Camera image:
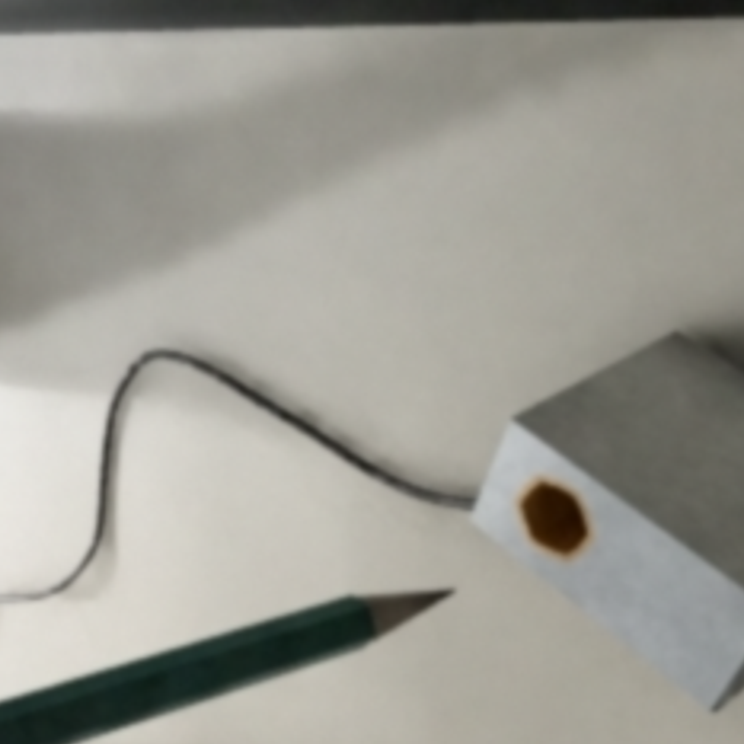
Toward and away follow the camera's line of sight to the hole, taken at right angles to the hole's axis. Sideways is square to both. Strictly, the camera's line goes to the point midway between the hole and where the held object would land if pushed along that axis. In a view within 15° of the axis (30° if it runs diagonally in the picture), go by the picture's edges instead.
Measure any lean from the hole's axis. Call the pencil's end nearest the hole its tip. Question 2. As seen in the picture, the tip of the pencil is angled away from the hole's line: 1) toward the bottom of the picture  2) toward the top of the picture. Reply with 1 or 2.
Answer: 1
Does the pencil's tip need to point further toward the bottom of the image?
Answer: No
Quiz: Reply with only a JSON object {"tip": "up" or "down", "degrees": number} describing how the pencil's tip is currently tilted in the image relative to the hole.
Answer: {"tip": "down", "degrees": 10.4}
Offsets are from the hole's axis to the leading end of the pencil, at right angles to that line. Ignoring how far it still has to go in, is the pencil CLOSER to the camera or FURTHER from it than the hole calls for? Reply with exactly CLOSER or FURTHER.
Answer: CLOSER
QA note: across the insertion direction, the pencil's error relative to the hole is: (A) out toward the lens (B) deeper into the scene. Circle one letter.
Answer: A
